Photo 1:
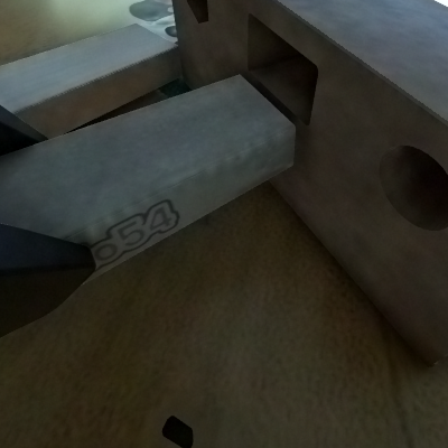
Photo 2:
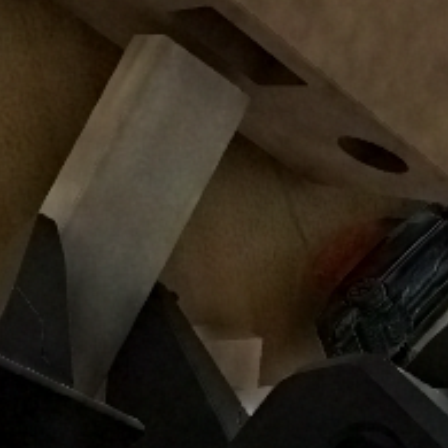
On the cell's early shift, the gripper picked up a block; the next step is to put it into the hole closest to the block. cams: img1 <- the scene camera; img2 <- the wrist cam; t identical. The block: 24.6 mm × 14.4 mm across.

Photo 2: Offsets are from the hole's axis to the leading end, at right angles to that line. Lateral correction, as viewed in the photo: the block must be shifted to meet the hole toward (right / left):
Right
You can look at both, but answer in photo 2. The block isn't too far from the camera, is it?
Yes, it is.
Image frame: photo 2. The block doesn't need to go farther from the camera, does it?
No, it doesn't.
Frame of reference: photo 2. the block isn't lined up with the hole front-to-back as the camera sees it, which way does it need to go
forward, toward the camera
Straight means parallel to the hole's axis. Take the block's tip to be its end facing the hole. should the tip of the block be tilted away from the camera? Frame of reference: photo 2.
yes
